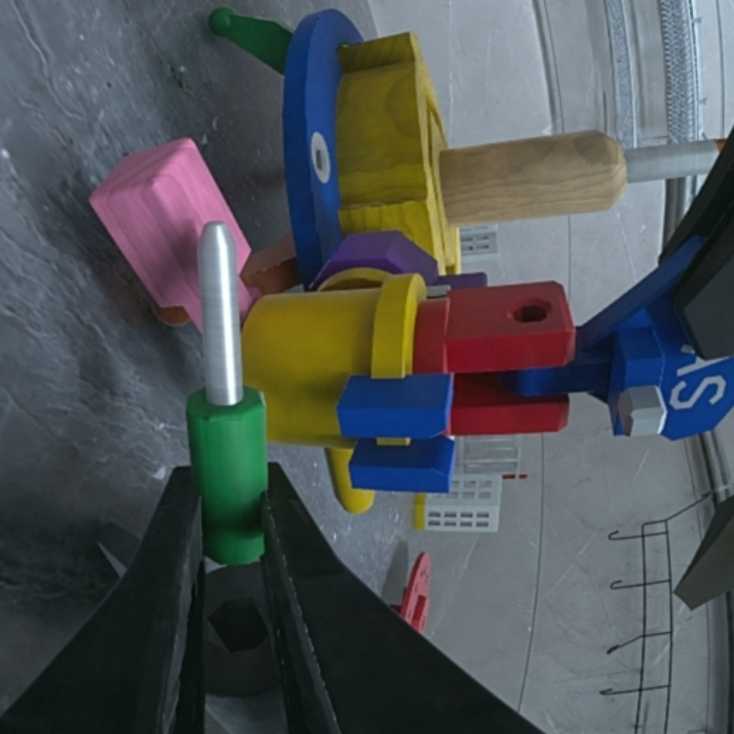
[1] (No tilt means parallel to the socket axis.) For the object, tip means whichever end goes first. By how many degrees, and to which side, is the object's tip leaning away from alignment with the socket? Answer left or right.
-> 14 degrees, left

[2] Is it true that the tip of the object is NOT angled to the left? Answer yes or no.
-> no

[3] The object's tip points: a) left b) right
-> a

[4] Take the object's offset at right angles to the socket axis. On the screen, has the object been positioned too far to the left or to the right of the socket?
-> It has been positioned too far to the right.

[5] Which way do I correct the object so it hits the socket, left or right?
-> left

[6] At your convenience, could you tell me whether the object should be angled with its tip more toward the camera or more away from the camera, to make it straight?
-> Away

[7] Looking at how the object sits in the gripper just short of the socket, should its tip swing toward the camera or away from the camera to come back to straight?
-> Its tip should swing 4° away from the camera.

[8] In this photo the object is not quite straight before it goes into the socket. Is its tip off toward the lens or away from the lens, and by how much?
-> Toward the lens, 4°
